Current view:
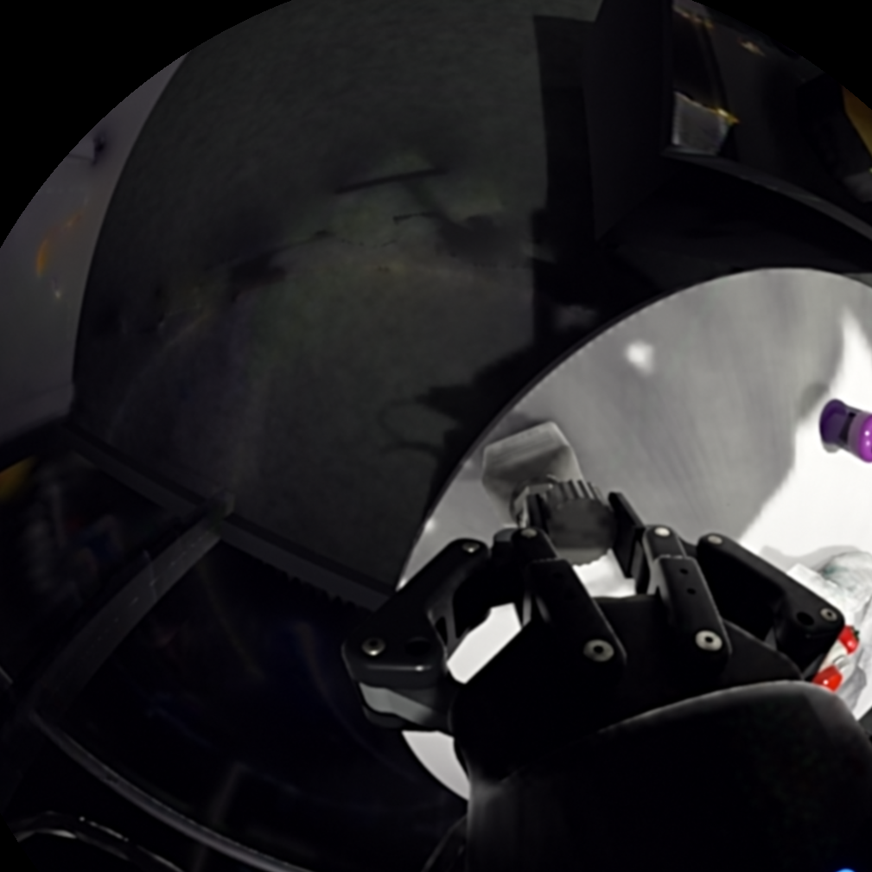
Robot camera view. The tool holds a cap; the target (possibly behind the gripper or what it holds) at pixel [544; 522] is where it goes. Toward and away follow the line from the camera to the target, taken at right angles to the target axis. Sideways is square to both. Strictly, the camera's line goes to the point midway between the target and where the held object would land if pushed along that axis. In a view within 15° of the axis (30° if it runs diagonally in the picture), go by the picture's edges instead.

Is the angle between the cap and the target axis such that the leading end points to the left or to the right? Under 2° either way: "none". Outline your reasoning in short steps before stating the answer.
Leading end at [572, 513]
10 mm back along its center line: [576, 524]
If it were straight, that would be at [576, 524]
The difference has a component of 0.1 px to the left
At about 2.37 px/mm, that's 0.1 / 2.37 = 0.0 mm
Its back end leans asin(0.0 / 10) = 0° that way
Final answer: none

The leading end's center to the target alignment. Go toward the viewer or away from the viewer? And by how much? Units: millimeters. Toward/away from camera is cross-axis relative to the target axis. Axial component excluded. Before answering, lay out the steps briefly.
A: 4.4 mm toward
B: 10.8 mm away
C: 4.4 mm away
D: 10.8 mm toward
Leading end at [572, 513], target at [544, 522]
Gap along the axis ≈ 8.9 mm
Pushed straight on, it lands at [568, 505]
Its miss has a component of 8.5 px toward the viewer
Scale that way ≈ 1.92 px/mm
Offset = 8.5 / 1.92 = 4.4 mm
Final answer: C

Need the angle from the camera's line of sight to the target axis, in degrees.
27°

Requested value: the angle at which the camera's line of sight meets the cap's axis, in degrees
28°
